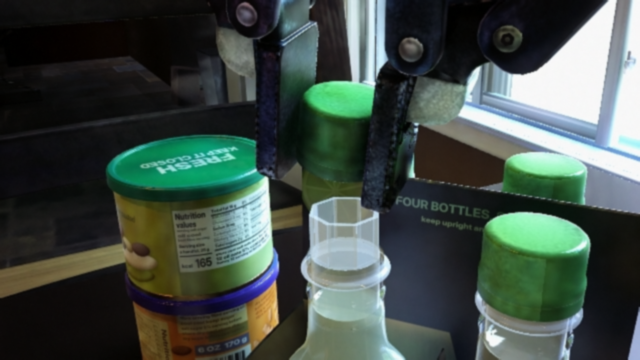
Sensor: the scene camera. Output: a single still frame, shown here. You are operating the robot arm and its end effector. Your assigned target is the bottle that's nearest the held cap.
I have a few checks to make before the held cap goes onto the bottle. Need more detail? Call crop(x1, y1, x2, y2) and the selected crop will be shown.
crop(210, 50, 430, 270)
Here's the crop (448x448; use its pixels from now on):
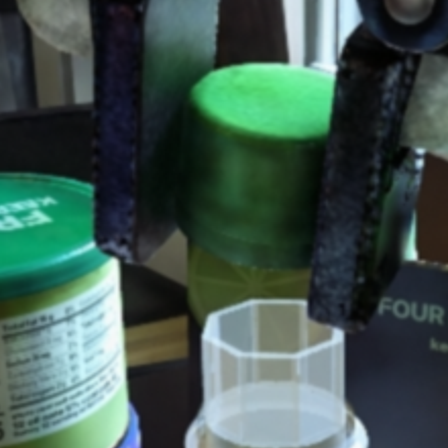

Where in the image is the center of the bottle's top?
(273, 327)

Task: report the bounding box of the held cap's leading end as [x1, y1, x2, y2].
[174, 172, 365, 271]

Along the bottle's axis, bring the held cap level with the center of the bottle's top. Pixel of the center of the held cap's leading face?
(271, 327)

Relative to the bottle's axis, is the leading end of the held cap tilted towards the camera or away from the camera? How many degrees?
Away, 11°

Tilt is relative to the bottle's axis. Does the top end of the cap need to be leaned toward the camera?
No

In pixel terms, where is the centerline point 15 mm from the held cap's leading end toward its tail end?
(280, 117)

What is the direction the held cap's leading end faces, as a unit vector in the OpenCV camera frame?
[-0.07, 0.84, 0.54]

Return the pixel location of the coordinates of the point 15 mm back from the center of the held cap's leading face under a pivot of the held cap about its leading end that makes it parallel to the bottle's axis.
(267, 109)

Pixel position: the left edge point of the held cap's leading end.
(174, 211)

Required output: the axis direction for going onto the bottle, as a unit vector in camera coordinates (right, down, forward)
[0.03, 0.93, 0.37]

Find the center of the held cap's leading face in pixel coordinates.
(269, 218)

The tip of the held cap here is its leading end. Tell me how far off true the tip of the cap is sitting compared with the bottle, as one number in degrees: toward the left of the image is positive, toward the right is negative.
6°

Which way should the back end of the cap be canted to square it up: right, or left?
It should be canted left.
